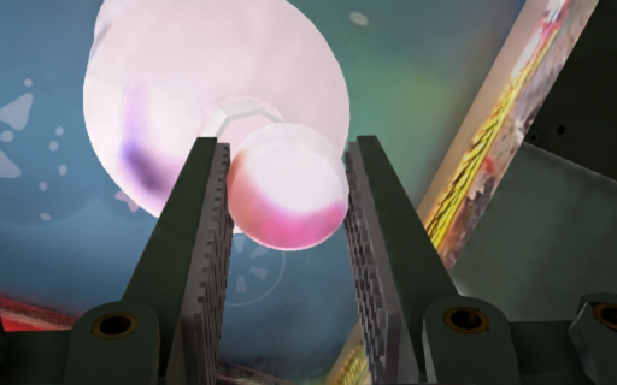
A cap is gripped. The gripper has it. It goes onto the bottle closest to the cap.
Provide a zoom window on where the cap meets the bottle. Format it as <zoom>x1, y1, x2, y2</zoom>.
<zoom>190, 30, 410, 250</zoom>
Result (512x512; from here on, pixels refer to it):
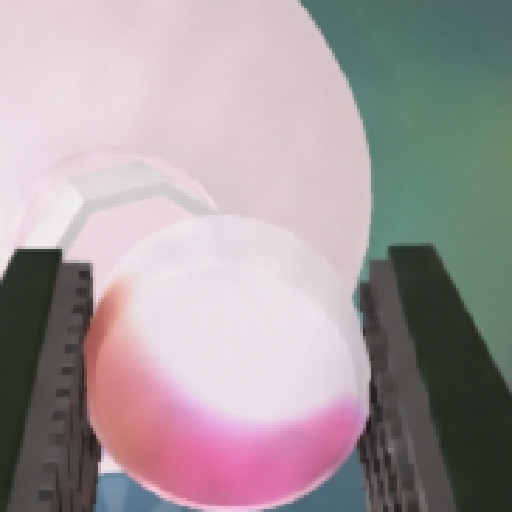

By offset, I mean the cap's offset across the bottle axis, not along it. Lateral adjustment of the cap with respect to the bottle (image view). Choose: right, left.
Left

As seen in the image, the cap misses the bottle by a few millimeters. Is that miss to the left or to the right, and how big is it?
To the right, 6.6 mm

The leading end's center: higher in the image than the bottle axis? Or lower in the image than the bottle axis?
Lower

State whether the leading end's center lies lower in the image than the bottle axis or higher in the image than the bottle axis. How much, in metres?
0.0043 m lower

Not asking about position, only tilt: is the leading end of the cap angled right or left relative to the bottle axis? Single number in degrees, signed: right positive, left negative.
14

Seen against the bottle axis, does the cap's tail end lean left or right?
Left
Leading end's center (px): [227, 341]
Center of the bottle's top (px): [146, 285]
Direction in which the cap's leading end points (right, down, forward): [-0.03, -0.30, 0.95]
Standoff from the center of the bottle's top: 0.0084 m
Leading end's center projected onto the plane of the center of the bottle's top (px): [208, 319]
